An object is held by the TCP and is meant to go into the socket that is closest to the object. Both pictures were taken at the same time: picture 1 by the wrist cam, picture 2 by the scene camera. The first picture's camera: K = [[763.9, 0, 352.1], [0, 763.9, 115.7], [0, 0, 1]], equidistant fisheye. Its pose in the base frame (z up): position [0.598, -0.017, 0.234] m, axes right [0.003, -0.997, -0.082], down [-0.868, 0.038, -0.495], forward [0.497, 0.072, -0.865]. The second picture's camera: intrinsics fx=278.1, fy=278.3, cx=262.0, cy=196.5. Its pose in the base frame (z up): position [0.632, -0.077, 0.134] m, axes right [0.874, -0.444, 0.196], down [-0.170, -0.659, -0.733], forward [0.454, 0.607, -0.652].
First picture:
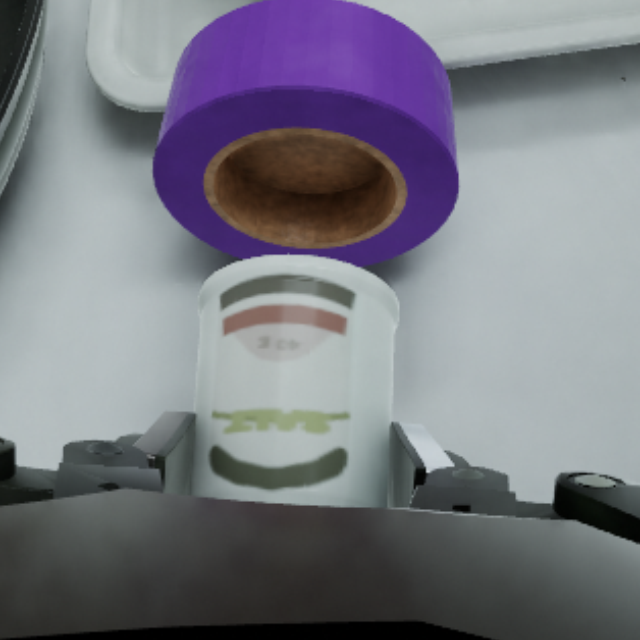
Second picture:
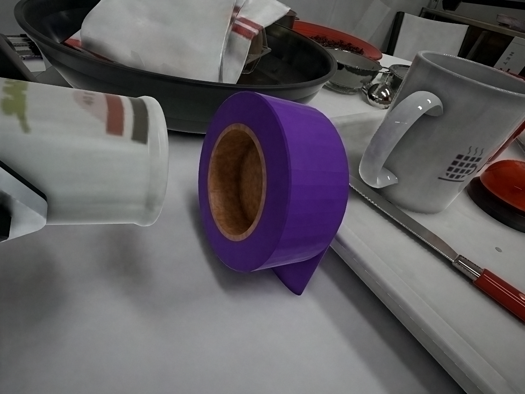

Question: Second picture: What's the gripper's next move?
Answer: Shift the object 6.7 mm toward the bottom of the picture and 7.6 mm away from the viewer. Then push it straight in.
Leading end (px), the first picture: (298, 305)
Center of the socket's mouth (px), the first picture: (304, 194)
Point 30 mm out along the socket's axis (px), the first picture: (297, 295)
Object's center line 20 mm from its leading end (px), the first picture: (294, 387)
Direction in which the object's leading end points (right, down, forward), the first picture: [0.01, -0.73, 0.68]
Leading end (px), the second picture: (149, 162)
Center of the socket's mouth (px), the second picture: (232, 182)
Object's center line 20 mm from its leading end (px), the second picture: (82, 158)
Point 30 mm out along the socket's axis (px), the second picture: (165, 181)
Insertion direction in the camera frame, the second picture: [0.81, -0.01, 0.58]
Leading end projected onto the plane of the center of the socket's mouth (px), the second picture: (241, 168)
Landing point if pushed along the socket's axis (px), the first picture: (307, 171)
